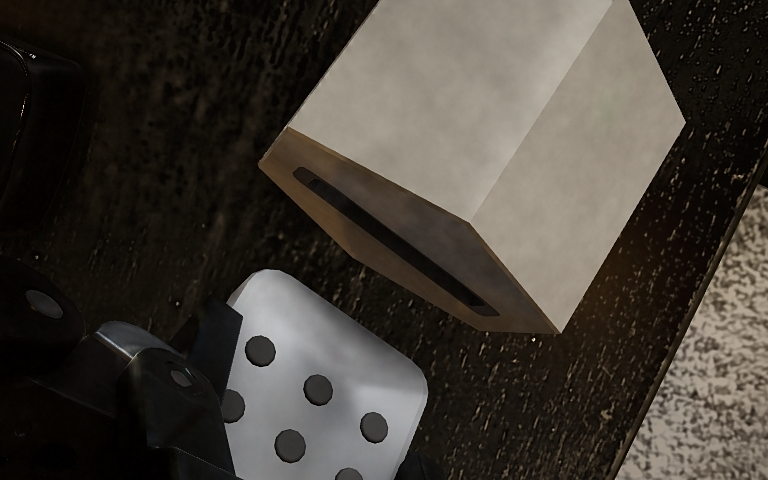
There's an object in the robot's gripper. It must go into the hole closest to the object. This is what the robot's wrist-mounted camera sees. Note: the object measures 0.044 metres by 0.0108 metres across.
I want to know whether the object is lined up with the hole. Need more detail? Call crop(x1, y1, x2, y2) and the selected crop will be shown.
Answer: crop(120, 20, 580, 480)
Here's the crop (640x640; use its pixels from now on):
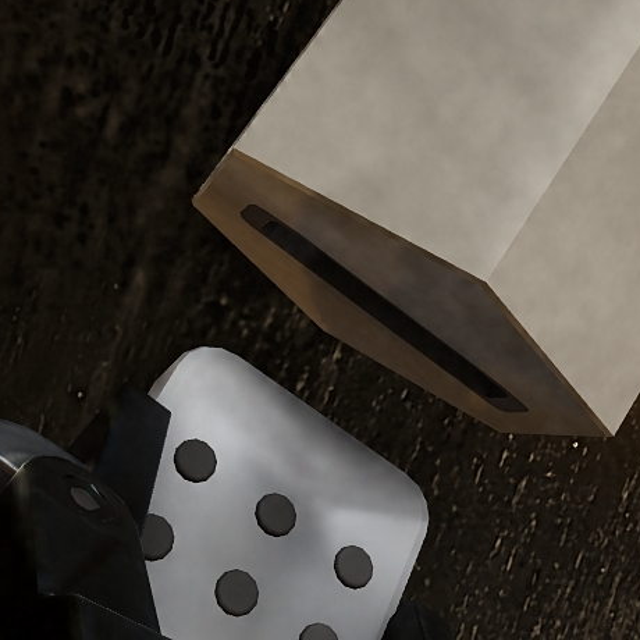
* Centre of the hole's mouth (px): (385, 312)
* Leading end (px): (311, 422)
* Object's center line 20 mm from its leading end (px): (253, 537)
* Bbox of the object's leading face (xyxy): [190, 334, 431, 503]
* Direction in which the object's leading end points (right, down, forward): [0.36, -0.71, 0.61]
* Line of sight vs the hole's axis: 75.8°
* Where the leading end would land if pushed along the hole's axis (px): (386, 309)
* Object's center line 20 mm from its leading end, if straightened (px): (232, 540)
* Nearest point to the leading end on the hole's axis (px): (310, 424)
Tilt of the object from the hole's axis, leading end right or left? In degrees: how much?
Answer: 6.0° left
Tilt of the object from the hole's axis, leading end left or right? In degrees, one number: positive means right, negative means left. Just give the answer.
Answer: -6.0
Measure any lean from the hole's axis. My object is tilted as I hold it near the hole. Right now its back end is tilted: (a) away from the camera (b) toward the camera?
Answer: b
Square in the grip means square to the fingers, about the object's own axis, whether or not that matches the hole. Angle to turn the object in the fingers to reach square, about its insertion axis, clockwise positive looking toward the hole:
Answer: +4.2°
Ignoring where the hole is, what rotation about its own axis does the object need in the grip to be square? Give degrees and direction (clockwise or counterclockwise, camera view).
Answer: 4.2° clockwise
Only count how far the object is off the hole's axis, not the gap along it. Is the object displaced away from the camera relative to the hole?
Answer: No
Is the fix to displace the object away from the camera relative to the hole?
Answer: Yes
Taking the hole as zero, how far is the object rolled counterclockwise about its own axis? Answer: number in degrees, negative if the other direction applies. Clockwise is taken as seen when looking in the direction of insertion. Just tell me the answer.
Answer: -1.0
